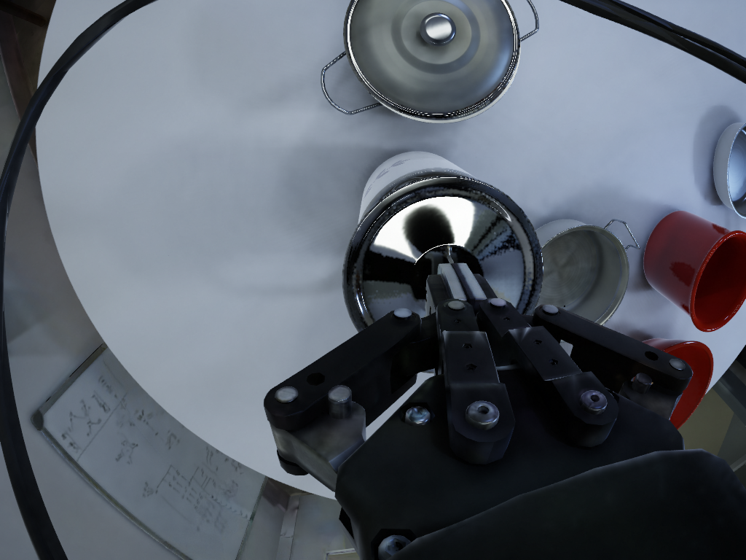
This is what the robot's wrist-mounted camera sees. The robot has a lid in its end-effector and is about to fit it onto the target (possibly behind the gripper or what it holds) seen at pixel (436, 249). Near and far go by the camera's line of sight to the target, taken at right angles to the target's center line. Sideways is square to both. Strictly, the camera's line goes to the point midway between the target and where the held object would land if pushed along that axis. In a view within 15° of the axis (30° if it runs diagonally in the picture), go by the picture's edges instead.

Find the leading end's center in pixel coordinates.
(446, 280)
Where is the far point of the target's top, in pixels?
(463, 313)
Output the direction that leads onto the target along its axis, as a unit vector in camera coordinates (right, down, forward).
[0.01, -0.41, 0.91]
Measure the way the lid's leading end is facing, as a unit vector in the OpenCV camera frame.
[0.01, -0.27, 0.96]
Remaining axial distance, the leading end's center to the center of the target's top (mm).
11.7 mm
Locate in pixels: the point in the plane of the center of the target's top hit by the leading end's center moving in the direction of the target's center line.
(442, 270)
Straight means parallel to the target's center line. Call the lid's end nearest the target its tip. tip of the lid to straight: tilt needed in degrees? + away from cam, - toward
-8°
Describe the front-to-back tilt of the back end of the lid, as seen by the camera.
Leaning toward the camera
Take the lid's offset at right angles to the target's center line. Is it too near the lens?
No
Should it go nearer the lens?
Yes
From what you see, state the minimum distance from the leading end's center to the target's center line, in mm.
12.0 mm
